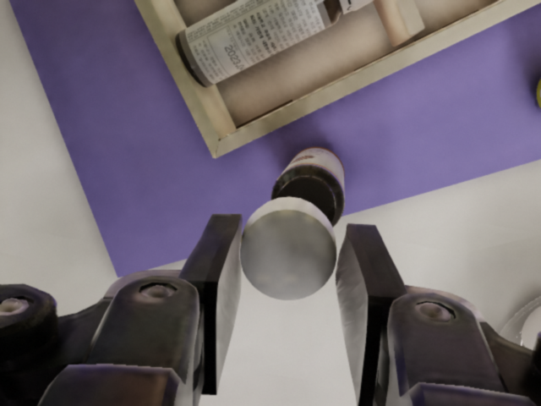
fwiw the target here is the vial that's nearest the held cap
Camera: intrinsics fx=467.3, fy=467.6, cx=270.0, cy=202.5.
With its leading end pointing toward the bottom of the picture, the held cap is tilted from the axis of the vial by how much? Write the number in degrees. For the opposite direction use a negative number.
-1

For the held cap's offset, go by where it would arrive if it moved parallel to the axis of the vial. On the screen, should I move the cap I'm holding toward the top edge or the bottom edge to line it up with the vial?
top

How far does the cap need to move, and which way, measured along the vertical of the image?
0.7 mm toward the top

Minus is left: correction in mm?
1.9 mm

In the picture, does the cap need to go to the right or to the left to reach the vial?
It needs to go to the right.

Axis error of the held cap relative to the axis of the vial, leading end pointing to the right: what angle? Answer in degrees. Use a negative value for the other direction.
-5

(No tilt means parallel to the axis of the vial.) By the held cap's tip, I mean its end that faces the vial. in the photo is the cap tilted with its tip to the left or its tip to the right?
left
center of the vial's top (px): (304, 208)
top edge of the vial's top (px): (305, 178)
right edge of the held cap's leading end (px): (331, 238)
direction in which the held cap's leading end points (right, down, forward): [0.06, -0.23, 0.97]
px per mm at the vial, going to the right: 3.3
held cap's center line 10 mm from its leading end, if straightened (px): (284, 250)
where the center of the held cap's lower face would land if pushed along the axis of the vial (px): (298, 210)
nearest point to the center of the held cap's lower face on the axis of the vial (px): (296, 234)
